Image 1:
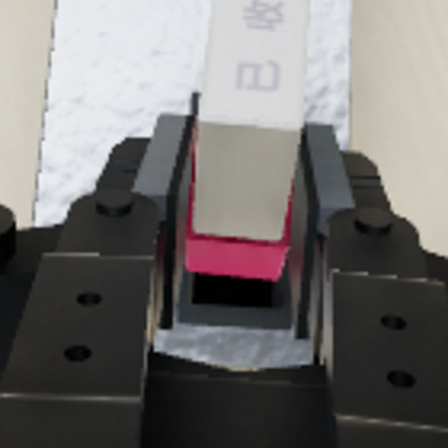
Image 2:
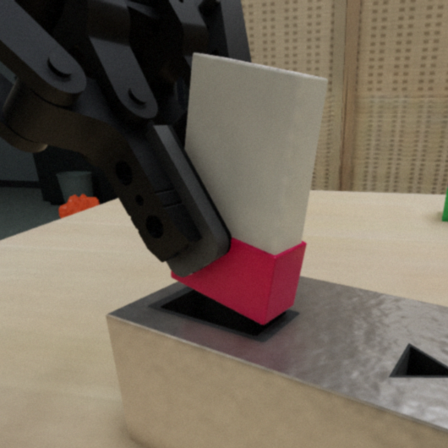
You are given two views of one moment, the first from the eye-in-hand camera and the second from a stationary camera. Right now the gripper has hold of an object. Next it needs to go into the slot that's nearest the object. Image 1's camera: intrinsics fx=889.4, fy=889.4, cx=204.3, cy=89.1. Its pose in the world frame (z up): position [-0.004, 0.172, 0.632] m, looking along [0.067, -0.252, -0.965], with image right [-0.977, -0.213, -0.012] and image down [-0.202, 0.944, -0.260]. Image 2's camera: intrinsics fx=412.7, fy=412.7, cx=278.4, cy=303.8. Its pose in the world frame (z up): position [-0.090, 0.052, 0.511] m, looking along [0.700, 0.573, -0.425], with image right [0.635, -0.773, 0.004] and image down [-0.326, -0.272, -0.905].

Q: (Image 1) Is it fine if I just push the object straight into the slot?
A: Not yet. Swing the object's top 11 degrees toward the bottom of the picture, pivoting on its lower end. Turn it 3 degrees anticlockwise, as seen from its top. Move the object 0.4 cm toward the bottom of the picture. Then guide it straight in.
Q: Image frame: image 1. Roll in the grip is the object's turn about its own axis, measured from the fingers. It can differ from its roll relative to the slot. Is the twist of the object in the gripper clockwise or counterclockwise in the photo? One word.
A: clockwise
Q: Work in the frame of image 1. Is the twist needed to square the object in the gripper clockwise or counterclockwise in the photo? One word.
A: counterclockwise
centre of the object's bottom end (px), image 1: (240, 180)
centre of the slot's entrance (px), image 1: (239, 206)
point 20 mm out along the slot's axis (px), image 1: (242, 192)
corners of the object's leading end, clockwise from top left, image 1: (206, 89), (291, 97), (279, 281), (185, 271)
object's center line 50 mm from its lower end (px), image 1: (254, 63)
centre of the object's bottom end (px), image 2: (231, 291)
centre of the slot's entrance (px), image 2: (222, 309)
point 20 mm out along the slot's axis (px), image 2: (219, 253)
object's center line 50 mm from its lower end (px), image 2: (251, 129)
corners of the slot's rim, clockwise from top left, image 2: (159, 307), (196, 288), (287, 312), (256, 336)
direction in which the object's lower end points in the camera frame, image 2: [-0.16, 0.85, 0.51]
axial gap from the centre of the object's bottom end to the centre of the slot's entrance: 0.8 cm
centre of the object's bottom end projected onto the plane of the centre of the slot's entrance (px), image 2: (232, 312)
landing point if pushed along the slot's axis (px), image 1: (239, 186)
